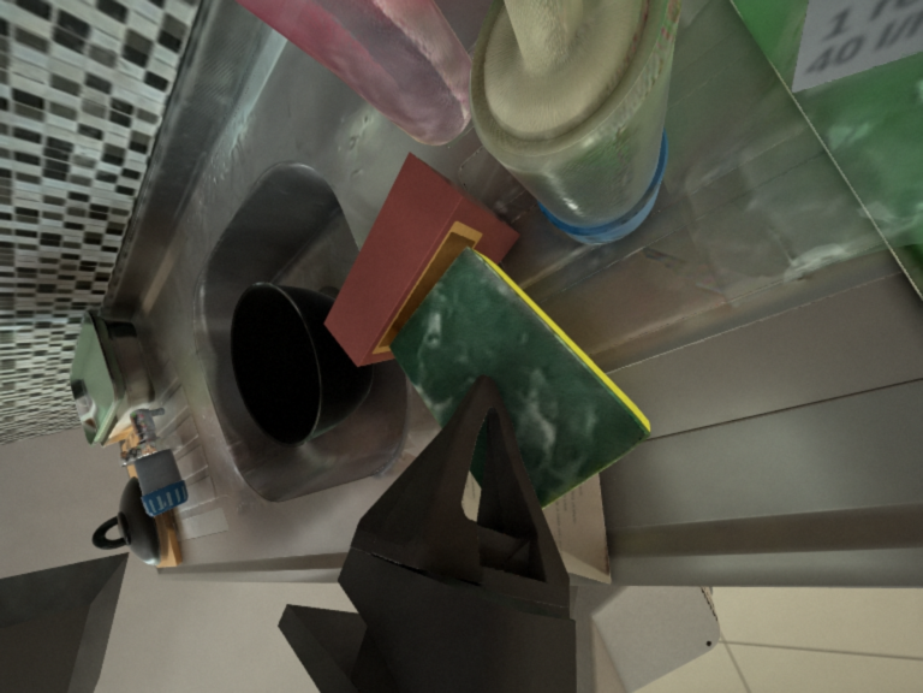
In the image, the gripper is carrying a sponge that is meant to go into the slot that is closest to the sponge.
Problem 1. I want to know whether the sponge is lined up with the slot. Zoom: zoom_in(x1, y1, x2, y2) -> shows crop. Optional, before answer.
zoom_in(220, 150, 680, 610)
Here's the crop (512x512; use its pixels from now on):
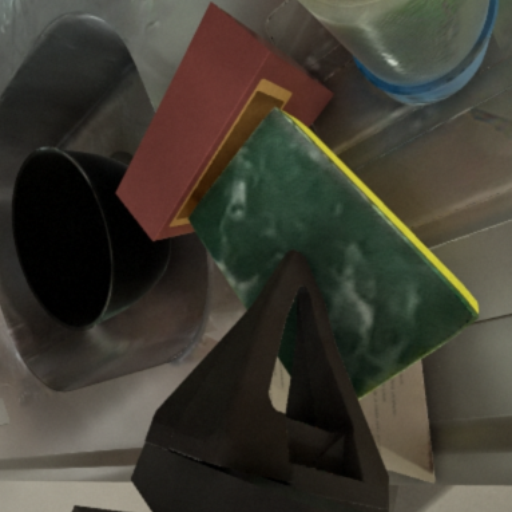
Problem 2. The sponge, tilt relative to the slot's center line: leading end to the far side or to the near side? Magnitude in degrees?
far side, 5°
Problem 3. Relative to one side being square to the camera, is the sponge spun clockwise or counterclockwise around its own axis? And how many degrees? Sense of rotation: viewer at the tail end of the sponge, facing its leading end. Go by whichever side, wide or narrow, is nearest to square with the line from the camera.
counterclockwise, 22°
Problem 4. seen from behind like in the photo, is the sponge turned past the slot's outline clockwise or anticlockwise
clockwise
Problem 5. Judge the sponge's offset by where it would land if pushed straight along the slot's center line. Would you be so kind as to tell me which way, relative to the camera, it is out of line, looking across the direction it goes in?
Away from the camera
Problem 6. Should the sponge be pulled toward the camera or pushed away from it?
pulled
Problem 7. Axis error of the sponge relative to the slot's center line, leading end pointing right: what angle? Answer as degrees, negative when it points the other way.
+5
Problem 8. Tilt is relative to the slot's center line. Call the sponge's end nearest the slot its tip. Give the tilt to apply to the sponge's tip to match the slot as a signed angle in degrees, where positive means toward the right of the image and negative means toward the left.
-5°
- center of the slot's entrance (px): [228, 162]
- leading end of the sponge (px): [240, 169]
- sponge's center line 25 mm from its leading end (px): [267, 203]
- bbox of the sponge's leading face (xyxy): [185, 104, 297, 217]
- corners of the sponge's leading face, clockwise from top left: [272, 104], [297, 118], [215, 217], [185, 217]
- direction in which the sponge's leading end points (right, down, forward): [-0.58, -0.73, 0.37]
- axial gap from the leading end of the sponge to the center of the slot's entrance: 3 mm
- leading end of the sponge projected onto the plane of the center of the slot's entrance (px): [236, 165]
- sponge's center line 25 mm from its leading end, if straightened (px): [272, 202]
